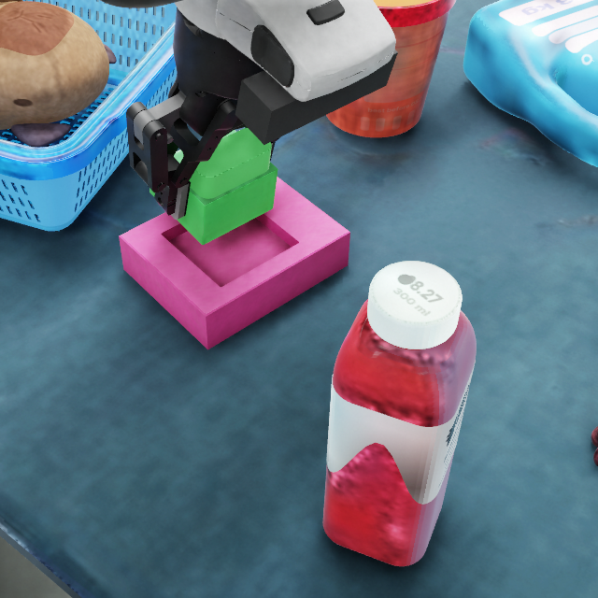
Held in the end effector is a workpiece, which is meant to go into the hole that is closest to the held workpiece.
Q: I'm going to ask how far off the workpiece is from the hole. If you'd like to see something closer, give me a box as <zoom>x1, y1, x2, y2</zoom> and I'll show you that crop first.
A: <zoom>90, 50, 360, 320</zoom>
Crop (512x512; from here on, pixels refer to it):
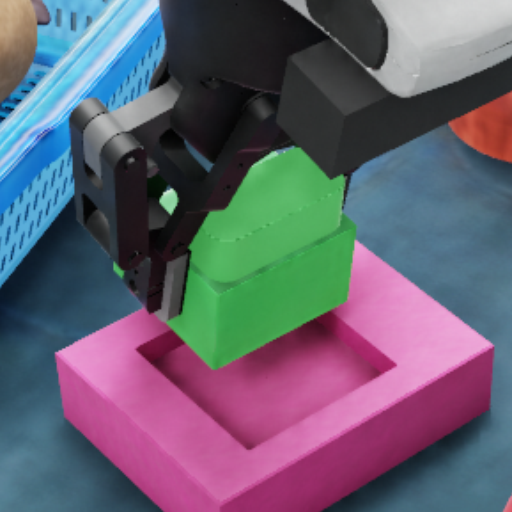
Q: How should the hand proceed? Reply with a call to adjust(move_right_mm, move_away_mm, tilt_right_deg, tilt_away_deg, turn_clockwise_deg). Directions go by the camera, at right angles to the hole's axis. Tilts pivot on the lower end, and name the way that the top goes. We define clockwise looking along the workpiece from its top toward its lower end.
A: adjust(11.3, -32.4, -5, 5, 0)
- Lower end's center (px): [230, 284]
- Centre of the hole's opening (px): [265, 357]
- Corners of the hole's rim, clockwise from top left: [133, 348], [281, 271], [398, 365], [248, 451]
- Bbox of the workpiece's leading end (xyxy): [112, 204, 348, 370]
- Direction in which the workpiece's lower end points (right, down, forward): [-0.11, 0.64, 0.76]
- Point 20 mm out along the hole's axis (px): [264, 314]
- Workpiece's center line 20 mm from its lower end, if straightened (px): [228, 241]
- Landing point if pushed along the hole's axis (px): [231, 299]
